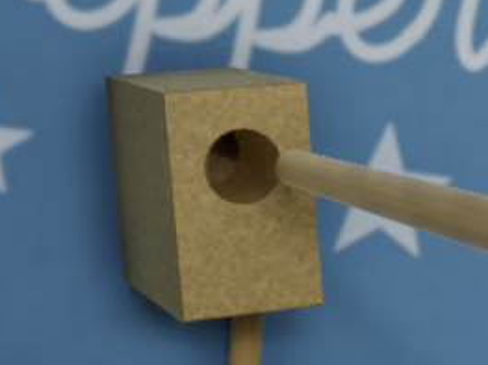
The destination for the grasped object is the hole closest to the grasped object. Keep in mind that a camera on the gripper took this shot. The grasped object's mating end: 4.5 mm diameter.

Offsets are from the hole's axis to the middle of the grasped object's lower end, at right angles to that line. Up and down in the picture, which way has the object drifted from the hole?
Up
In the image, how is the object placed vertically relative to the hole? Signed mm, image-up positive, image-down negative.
+1.0 mm
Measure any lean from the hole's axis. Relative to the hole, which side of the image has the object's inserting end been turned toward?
Left
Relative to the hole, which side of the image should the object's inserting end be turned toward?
Right
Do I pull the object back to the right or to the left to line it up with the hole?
left
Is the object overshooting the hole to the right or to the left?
right
